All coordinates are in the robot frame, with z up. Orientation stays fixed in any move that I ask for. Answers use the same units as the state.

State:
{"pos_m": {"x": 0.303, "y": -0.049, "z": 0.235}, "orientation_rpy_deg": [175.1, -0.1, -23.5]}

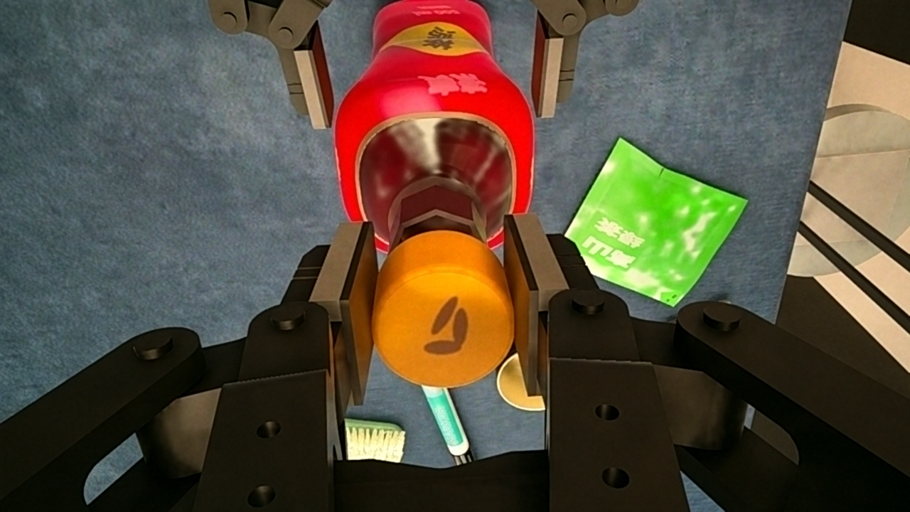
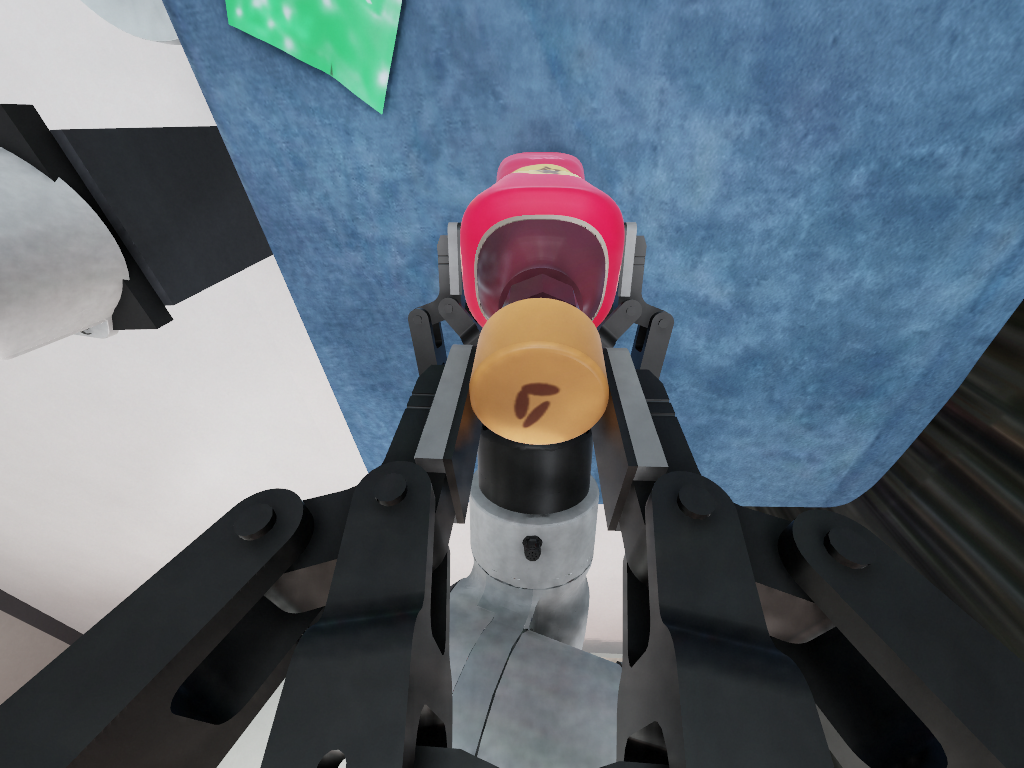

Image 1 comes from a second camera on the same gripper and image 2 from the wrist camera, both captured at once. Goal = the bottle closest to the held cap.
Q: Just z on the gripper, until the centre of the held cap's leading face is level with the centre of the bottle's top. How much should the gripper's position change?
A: {"x": 0.000, "y": 0.000, "z": -0.013}
